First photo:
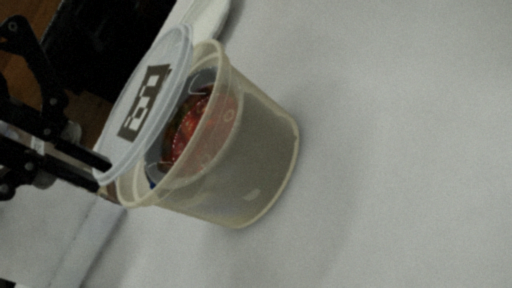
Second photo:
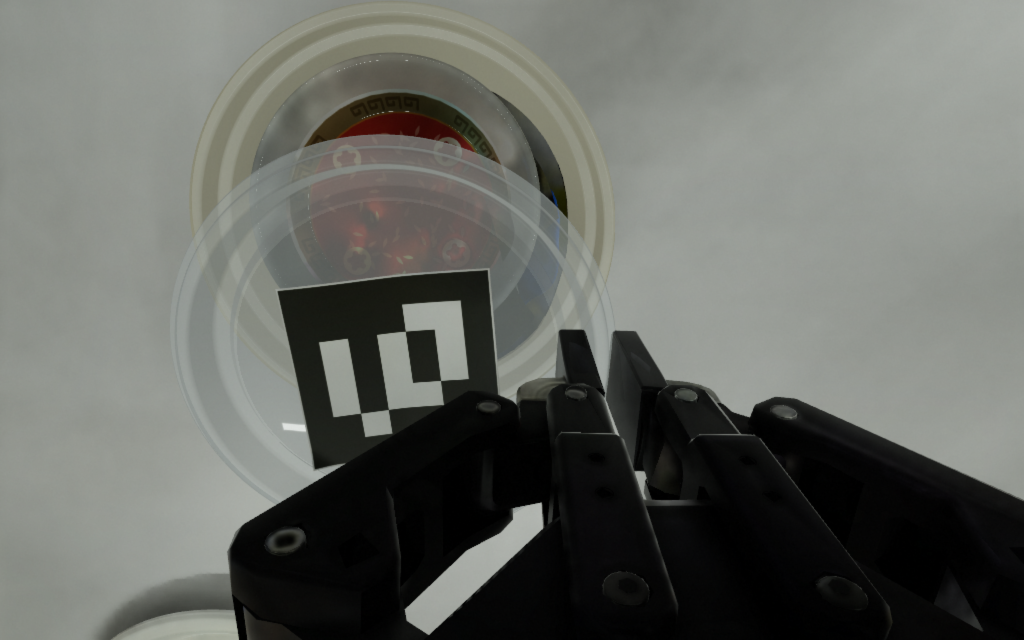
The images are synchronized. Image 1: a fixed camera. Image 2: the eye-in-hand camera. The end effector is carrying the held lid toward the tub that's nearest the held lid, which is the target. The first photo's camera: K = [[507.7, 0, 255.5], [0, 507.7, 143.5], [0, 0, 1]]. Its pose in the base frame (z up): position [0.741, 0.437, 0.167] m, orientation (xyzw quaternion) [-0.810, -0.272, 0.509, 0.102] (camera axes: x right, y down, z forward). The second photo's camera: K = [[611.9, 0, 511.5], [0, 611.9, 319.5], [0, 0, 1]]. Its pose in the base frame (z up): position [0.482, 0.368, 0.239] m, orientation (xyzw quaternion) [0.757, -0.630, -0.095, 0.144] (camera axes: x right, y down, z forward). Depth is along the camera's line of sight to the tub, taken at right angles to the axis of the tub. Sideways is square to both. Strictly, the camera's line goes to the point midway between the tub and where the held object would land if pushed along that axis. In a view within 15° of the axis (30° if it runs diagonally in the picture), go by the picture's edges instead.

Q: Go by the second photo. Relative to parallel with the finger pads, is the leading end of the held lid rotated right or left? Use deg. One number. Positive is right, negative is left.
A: -1
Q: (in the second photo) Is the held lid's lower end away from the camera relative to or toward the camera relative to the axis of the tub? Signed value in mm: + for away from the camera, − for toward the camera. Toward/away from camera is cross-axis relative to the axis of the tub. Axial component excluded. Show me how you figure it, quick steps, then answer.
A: The second photo: leading end at (401, 353), tub at (406, 236)
The first photo: leading end at (150, 107), tub at (164, 119)
Let g be the gap along the axis, d the offset away from the second photo's camera, and s the offset to the right in the second photo
s ≈ 11.4 mm
In the second photo it looks 29.3 mm out along the axis: 0.24 g + 0.96 d - 0.13 s = 29.3
In the first photo it looks 12.3 mm out along the axis: 0.96 g + 0.27 d + 0.12 s = 12.3
Solving: g = 2.5 mm, d = 31.4 mm
So: 31.4
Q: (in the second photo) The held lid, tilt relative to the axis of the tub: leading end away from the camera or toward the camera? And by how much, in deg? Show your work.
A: Leading end at (401, 353)
10 mm back along its center line: (396, 368)
If it were straight, that would be at (396, 367)
The difference has a component of 0.8 px away from the camera
At about 3.37 px/mm, that's 0.8 / 3.37 = 0.2 mm
Its back end leans asin(0.2 / 10) = 1° that way, so its leading end points toward the camera
So: 1° toward
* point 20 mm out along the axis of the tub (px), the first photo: (136, 103)
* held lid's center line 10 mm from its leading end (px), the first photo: (137, 99)
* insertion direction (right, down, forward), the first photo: [0.77, 0.44, 0.46]
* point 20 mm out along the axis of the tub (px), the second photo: (395, 253)
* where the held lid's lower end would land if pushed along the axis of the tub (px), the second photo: (402, 350)
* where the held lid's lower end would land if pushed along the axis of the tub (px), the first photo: (153, 108)
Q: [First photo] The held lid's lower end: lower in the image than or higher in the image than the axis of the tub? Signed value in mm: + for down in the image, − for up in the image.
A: -2.4
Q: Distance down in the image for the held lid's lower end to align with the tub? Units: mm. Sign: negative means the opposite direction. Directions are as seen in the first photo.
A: 2.4
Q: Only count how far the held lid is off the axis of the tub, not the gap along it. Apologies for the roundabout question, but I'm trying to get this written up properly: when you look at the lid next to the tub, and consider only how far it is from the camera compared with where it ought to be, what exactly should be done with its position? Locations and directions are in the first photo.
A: Move it closer to the camera
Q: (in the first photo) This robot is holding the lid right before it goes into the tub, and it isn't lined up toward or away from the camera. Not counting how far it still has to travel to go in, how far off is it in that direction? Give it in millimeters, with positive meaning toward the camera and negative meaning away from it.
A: -33.4 mm
